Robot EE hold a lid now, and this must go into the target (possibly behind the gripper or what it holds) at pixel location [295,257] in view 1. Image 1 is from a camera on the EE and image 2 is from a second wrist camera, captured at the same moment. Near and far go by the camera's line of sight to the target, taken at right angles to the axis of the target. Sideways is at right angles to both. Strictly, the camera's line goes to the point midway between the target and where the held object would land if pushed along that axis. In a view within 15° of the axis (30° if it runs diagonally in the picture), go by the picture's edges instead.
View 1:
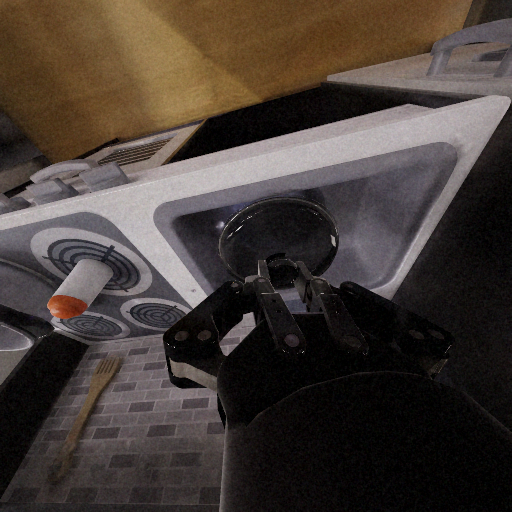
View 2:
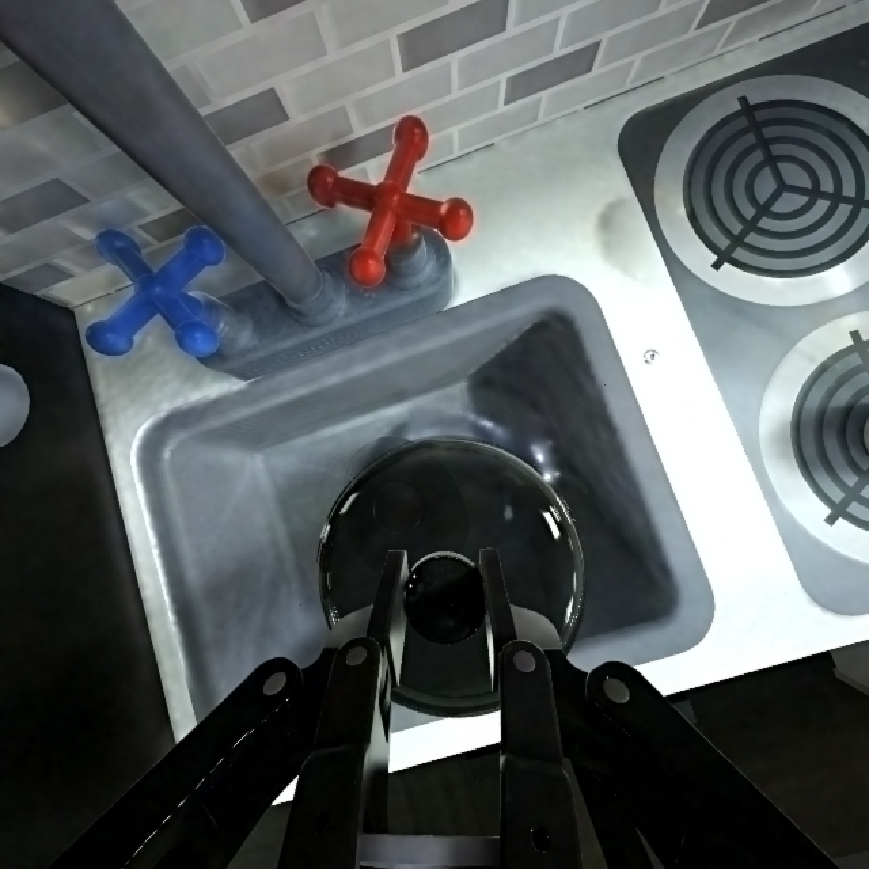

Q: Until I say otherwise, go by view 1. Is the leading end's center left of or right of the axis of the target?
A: left
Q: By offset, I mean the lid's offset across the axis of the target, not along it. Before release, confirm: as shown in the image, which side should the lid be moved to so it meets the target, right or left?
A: Right
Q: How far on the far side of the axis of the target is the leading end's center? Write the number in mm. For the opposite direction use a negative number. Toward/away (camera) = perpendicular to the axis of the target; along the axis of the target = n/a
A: -27.4
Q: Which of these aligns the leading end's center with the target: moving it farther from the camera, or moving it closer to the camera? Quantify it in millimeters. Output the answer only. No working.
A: farther, 27.4 mm
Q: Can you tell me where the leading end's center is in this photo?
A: (277, 248)
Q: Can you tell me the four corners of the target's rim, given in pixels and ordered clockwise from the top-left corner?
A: (166, 218), (441, 160), (382, 282), (224, 304)
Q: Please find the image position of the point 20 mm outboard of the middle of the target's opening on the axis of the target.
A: (299, 270)
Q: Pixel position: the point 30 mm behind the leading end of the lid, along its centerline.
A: (281, 271)
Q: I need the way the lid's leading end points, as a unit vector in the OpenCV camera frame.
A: [-0.03, -0.71, 0.70]
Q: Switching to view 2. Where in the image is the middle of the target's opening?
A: (395, 519)
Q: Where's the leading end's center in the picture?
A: (448, 566)
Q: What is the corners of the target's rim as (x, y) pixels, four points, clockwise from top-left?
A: (152, 441), (561, 294), (685, 613), (229, 746)
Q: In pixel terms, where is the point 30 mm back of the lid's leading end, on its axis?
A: (445, 593)
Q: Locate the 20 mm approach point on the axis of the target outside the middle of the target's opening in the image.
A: (386, 528)
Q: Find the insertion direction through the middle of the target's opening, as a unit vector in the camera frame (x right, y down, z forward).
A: [0.08, 0.07, 0.99]
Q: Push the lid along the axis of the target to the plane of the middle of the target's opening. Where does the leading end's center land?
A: (449, 560)
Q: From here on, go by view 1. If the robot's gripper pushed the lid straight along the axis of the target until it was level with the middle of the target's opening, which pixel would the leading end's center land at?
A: (276, 243)
